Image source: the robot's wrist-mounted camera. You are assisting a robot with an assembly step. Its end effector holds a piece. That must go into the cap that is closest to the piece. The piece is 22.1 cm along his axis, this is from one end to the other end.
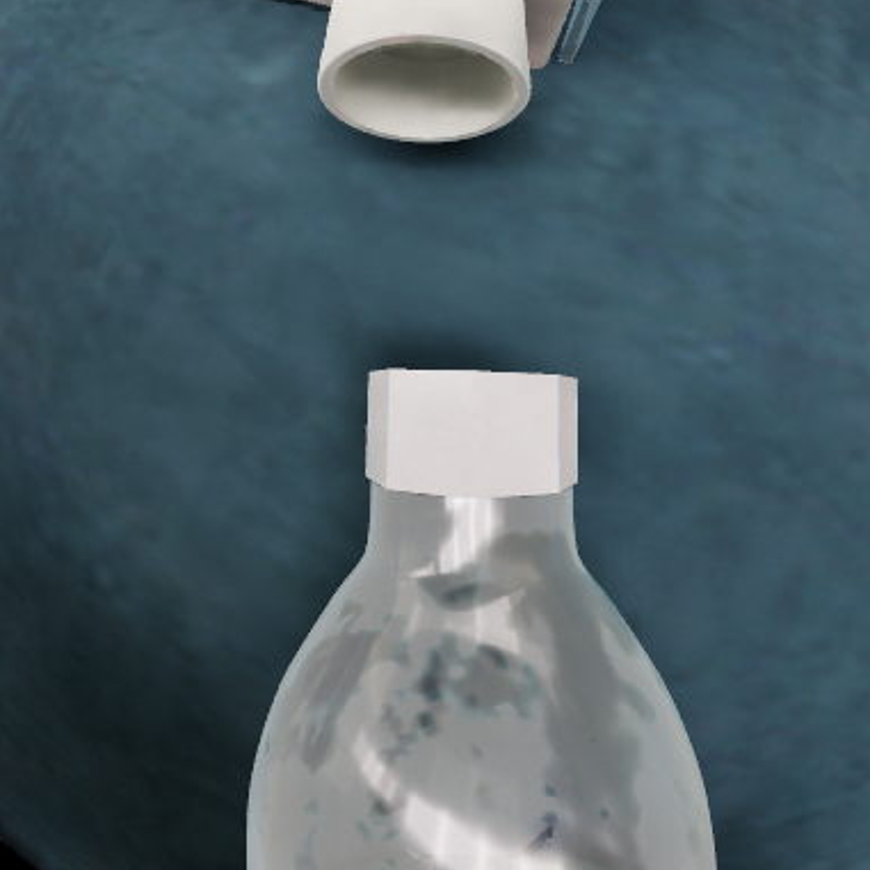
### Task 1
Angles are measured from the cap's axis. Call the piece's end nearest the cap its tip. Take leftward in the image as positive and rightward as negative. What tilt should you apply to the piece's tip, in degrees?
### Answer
3°
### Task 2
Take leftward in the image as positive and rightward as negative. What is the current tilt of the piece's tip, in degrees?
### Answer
-3°
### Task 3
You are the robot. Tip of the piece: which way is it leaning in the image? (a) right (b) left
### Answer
a
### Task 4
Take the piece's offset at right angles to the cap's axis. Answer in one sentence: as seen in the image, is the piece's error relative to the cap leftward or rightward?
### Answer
Its error is rightward.
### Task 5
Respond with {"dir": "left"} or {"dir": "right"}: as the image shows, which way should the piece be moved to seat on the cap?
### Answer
{"dir": "left"}
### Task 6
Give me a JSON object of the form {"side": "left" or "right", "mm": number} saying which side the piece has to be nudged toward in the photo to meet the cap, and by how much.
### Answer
{"side": "left", "mm": 6.8}
